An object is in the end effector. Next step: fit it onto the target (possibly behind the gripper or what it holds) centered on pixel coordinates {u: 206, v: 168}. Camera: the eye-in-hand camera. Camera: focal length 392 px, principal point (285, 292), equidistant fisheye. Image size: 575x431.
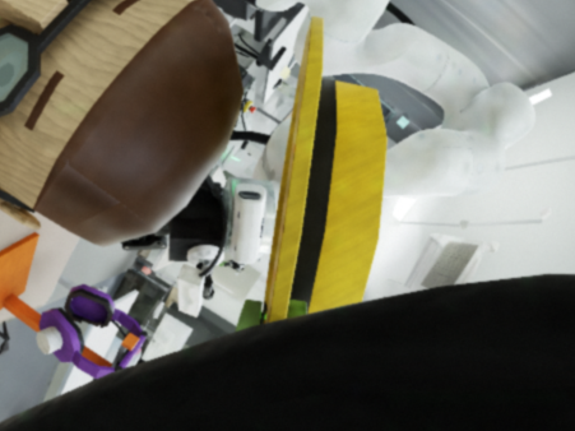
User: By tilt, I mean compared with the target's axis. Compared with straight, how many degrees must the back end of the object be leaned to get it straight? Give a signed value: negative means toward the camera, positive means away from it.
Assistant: +2°

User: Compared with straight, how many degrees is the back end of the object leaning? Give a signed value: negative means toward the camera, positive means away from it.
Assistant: -2°

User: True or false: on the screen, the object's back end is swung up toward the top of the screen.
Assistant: True

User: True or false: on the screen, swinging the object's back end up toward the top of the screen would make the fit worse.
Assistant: True

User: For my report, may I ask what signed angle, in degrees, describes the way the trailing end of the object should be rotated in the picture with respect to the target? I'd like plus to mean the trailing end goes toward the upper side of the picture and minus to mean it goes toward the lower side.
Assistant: -25°
